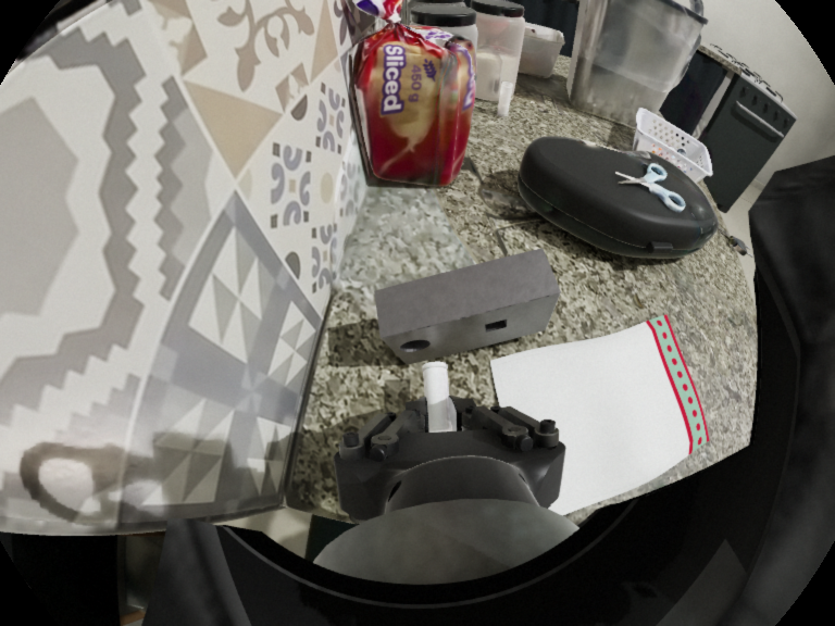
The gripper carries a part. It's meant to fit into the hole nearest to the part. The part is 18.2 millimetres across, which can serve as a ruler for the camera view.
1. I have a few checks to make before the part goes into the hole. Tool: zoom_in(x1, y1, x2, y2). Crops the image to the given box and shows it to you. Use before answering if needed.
zoom_in(370, 280, 500, 410)
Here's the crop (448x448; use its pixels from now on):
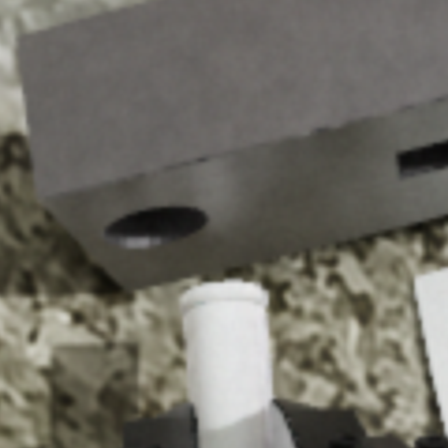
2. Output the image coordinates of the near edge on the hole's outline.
[150, 208]
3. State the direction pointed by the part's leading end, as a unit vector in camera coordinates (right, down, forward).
[-0.06, -0.89, 0.45]
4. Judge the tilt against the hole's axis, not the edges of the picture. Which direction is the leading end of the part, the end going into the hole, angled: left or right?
right
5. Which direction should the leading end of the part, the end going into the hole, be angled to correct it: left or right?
left
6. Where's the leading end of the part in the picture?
[223, 294]
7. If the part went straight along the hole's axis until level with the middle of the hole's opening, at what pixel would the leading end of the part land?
[208, 222]
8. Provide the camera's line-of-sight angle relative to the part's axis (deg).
72.9°
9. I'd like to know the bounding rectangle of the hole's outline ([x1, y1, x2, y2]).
[102, 206, 208, 247]
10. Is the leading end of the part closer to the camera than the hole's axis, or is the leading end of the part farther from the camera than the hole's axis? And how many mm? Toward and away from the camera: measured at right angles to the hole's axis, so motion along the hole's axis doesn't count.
Hard to tell from this view: probably between 2 mm closer and 9 mm farther. I'd look again from closer, or from another side.
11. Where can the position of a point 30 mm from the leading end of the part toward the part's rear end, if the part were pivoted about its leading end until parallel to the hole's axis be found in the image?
[250, 431]
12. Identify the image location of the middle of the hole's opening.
[155, 227]
